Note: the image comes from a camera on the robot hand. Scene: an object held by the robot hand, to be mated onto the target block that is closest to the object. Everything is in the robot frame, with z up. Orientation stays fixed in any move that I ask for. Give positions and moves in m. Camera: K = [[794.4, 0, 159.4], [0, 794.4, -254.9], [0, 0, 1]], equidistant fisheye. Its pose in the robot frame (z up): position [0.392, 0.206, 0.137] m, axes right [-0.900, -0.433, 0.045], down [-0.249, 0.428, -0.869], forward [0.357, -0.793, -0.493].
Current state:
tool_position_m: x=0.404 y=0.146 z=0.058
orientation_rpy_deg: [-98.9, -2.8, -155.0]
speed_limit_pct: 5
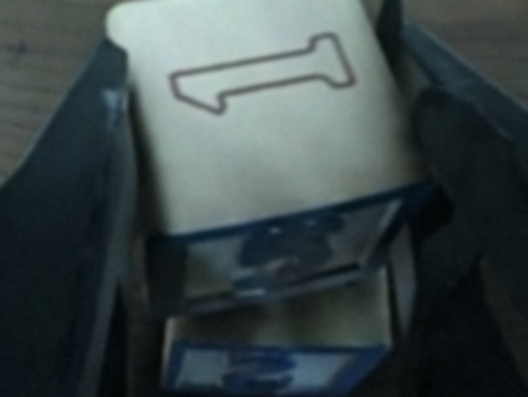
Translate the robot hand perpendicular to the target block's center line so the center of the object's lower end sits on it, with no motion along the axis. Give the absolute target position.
x=0.396 y=0.147 z=0.058
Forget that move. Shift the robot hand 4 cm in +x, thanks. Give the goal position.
x=0.444 y=0.146 z=0.058
